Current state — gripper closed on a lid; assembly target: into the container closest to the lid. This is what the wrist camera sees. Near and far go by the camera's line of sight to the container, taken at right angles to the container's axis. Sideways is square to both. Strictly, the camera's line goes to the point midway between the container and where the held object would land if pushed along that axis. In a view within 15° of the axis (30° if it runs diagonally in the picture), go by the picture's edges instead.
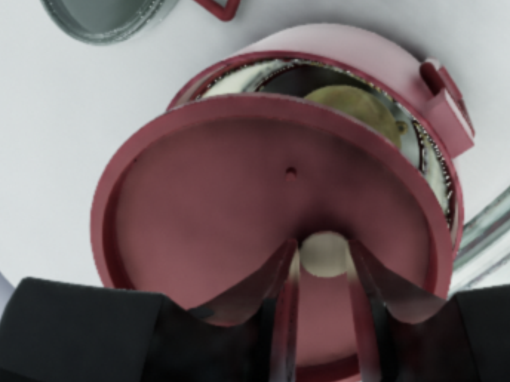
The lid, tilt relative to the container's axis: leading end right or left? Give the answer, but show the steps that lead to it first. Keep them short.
Leading end at [266, 264]
10 mm back along its center line: [263, 279]
If it were straight, that would be at [257, 280]
The difference has a component of 4.3 px right
At about 2.55 px/mm, that's 4.3 / 2.55 = 1.7 mm
Its tail end leans asin(1.7 / 10) = 10° that way, so its leading end points left
=> Left
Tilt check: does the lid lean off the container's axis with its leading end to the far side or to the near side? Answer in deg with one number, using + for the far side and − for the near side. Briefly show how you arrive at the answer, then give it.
Leading end at [266, 264]
10 mm back along its center line: [263, 279]
If it were straight, that would be at [257, 280]
The difference has a component of 3.2 px to the near side
At about 1.55 px/mm, that's 3.2 / 1.55 = 2.1 mm
Its tail end leans asin(2.1 / 10) = 12° that way, so its leading end points to the far side
=> 12
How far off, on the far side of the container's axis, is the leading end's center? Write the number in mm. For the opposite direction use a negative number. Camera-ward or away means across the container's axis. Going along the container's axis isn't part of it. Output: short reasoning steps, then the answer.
Leading end at [266, 264], container at [291, 219]
Gap along the axis ≈ 18.8 mm
Pushed straight in, it lands at [281, 237]
Its miss has a component of 20.4 px to the far side
Scale that way ≈ 1.65 px/mm
Offset = 20.4 / 1.65 = 12.4 mm
=> 12.4
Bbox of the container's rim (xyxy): [156, 57, 458, 323]
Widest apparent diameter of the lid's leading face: 310 px
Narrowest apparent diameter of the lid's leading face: 252 px
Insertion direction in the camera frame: [0.21, -0.41, 0.89]
